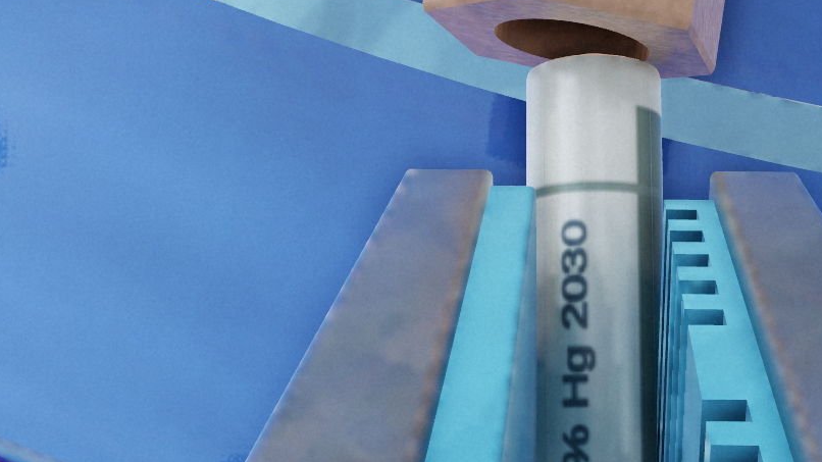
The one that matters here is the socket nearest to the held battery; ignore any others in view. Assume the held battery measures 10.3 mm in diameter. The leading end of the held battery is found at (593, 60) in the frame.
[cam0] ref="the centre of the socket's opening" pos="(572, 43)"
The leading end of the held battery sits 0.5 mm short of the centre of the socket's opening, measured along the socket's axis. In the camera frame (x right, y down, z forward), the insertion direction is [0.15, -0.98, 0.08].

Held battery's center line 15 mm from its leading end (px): (595, 252)
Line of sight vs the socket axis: 75 degrees
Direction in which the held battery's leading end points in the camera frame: [-0.01, -0.99, 0.15]
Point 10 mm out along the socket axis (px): (551, 173)
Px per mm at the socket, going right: 13.2
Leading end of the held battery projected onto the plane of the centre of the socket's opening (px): (594, 53)
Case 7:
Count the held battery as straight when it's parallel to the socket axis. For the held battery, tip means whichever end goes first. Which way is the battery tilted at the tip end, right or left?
Left
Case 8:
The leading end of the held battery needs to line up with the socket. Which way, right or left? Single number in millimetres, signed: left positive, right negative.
1.8
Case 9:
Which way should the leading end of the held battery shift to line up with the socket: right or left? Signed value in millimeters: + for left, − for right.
1.8
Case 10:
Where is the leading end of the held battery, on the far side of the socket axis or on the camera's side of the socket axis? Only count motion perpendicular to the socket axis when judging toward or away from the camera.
Far side
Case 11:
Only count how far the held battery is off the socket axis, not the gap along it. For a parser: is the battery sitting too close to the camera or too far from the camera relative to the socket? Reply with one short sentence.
It is too far from the camera.
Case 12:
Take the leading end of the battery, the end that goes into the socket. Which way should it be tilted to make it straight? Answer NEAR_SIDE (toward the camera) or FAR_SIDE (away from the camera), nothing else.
NEAR_SIDE
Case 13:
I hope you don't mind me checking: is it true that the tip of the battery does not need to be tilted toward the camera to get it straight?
No
